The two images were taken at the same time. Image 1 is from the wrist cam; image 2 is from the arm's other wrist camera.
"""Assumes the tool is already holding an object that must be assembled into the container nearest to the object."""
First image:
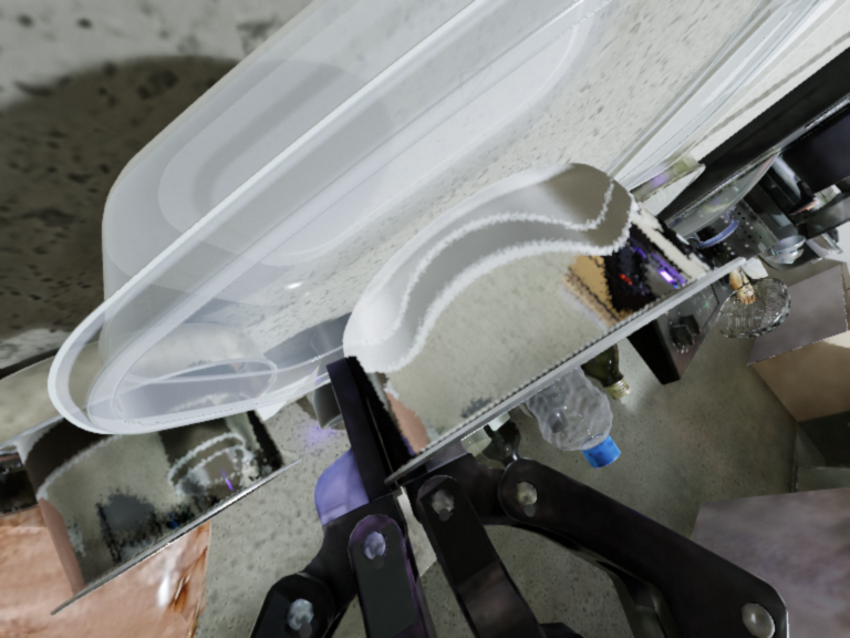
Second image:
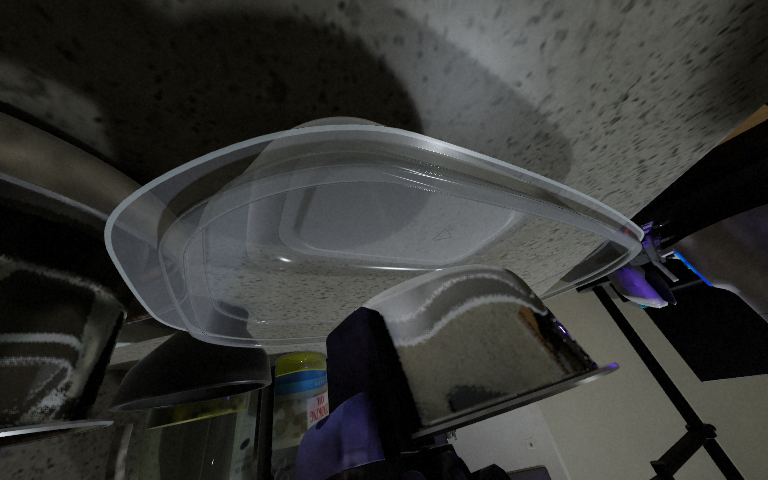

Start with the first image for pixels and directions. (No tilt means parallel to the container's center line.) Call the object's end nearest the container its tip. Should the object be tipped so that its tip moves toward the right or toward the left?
Its tip should move toward the right.
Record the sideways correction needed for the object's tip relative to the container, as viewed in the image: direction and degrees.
Right, 1.8°
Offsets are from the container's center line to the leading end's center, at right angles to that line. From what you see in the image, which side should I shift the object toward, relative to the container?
The right
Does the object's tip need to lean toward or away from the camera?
It needs to lean toward the camera.
